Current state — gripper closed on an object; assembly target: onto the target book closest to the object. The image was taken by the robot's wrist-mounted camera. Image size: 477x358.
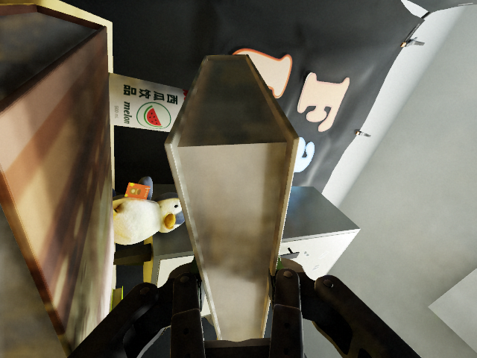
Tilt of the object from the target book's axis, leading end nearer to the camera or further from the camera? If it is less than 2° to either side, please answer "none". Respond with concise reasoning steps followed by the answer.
If it were straight, the object would be seen about 111° from end-on
It's seen about 85° from end-on
Its tail end leans 111 - 85 = 26° nearer to the camera, so its leading end points further from the camera
=> Further

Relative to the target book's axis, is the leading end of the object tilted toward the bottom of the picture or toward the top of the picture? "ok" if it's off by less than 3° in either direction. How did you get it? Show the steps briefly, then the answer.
Leading end at (213, 211)
30 mm back along its center line: (244, 210)
If it were straight, that would be at (240, 210)
The difference has a component of 0.4 px toward the bottom of the picture
At about 1.01 px/mm, that's 0.4 / 1.01 = 0.4 mm
Its tail end leans asin(0.4 / 30) = 1° that way, so its leading end points toward the top of the picture
=> ok
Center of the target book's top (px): (102, 239)
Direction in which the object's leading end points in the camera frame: [-1.00, 0.05, -0.03]
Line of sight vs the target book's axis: 85°
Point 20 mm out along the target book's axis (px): (131, 237)
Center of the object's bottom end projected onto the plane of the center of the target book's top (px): (102, 217)
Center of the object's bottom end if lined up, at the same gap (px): (211, 229)
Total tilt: 26°
